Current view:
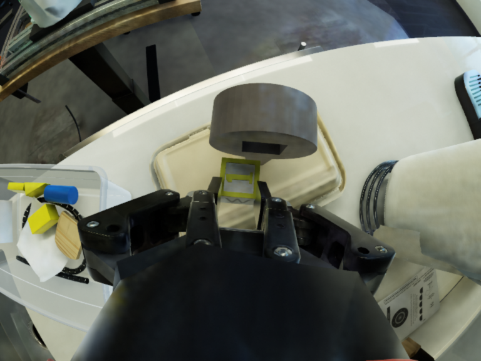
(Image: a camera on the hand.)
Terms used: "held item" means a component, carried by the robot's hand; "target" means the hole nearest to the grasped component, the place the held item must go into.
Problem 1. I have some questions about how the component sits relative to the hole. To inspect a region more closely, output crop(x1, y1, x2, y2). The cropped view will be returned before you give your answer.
crop(180, 100, 340, 260)
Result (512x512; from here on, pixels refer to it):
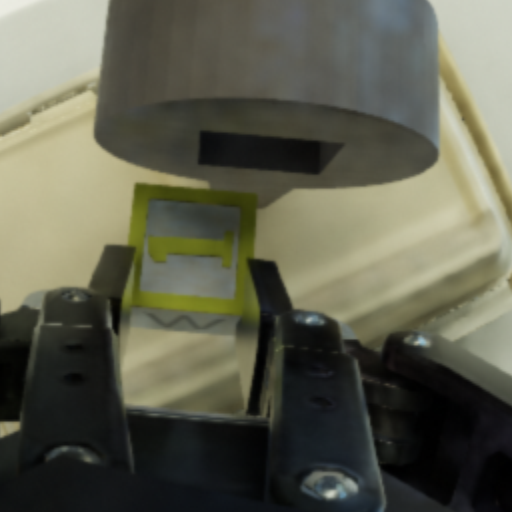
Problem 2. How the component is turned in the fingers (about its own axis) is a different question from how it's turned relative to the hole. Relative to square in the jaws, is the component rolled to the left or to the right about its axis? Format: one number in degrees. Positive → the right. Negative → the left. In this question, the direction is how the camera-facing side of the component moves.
-2
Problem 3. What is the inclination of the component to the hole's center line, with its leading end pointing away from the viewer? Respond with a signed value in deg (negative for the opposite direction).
10
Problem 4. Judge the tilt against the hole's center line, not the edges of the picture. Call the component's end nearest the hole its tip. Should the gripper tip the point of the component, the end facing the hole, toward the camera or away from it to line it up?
Toward the camera
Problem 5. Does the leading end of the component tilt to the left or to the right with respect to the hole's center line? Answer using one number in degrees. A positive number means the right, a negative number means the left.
0
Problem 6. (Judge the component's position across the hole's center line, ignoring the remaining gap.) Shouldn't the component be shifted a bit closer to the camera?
Yes
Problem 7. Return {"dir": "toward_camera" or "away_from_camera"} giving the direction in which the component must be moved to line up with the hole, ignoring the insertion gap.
{"dir": "toward_camera"}
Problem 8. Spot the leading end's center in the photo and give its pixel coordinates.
[194, 209]
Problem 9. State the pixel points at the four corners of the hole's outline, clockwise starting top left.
[199, 130], [345, 143], [318, 175], [197, 164]
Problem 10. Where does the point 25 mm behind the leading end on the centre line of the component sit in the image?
[185, 306]
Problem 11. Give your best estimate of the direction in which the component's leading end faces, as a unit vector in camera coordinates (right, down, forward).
[0.08, -0.96, 0.26]
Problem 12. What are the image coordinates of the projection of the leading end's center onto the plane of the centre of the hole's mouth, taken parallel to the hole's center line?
[197, 163]
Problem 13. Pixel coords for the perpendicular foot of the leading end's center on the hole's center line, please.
[262, 204]
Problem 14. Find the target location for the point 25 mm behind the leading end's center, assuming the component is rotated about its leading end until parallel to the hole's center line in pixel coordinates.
[186, 308]
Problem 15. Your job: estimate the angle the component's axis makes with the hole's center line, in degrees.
10°
